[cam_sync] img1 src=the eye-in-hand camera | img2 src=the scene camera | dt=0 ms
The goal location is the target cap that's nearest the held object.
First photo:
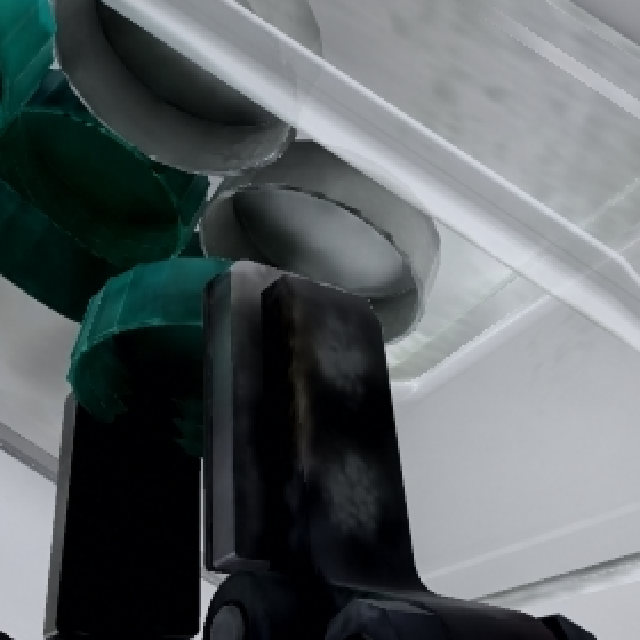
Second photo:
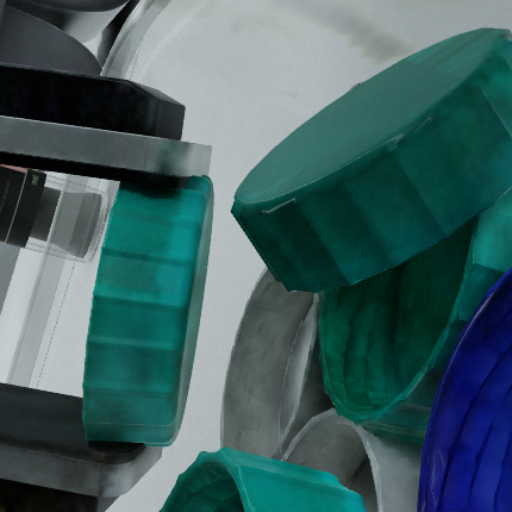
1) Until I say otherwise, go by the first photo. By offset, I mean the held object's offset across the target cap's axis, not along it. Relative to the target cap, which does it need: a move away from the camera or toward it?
toward

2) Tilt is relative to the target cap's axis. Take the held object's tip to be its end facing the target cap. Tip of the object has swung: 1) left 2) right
1

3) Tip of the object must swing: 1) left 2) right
2

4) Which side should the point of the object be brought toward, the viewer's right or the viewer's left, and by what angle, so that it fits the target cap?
The viewer's right, 17°

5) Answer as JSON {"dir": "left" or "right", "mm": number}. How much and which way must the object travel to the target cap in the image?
{"dir": "right", "mm": 9.1}

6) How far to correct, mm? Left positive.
-9.1 mm

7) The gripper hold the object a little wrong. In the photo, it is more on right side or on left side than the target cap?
Left side
